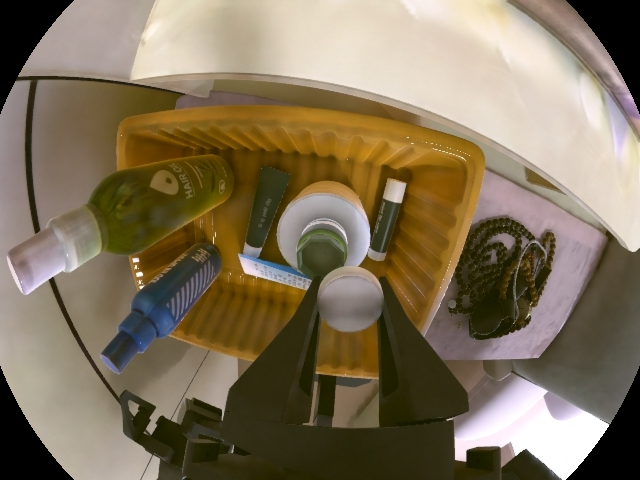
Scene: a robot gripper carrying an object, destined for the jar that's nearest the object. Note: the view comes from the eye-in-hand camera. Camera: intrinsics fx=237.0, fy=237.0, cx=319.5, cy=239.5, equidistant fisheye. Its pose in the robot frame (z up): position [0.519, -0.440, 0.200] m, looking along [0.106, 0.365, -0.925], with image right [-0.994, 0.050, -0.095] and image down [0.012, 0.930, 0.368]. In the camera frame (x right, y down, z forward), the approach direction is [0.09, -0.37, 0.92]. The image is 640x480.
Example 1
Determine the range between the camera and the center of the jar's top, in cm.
12.5 cm
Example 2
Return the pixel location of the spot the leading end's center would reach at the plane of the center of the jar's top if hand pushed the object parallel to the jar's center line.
[349, 281]
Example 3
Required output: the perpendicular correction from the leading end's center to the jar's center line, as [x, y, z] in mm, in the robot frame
[15.5, -12.3, 0.0]
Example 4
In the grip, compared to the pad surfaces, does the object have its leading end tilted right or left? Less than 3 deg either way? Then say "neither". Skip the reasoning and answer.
neither
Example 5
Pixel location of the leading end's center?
[350, 296]
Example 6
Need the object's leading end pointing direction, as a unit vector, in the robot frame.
[0.00, 0.19, -0.98]
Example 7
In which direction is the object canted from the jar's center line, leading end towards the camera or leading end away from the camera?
Away
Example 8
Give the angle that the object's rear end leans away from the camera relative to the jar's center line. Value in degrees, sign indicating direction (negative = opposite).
-11
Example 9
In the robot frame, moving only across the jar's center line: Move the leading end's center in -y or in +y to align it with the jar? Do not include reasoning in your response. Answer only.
-y
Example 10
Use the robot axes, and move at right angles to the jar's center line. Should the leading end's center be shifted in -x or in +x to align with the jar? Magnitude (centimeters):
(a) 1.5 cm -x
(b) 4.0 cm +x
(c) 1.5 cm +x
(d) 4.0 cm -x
c
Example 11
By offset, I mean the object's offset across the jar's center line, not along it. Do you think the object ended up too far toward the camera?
No
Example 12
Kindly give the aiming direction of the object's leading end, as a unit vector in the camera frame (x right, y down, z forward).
[0.10, -0.19, 0.98]
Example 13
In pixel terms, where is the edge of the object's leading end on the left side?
[317, 293]
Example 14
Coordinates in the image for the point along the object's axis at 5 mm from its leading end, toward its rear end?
[350, 300]
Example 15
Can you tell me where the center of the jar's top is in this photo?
[320, 261]
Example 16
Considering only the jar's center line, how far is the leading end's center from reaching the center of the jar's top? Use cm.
1.4 cm
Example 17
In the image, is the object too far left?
No
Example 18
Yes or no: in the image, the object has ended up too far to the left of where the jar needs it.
No
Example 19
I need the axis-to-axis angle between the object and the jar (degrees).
11 deg
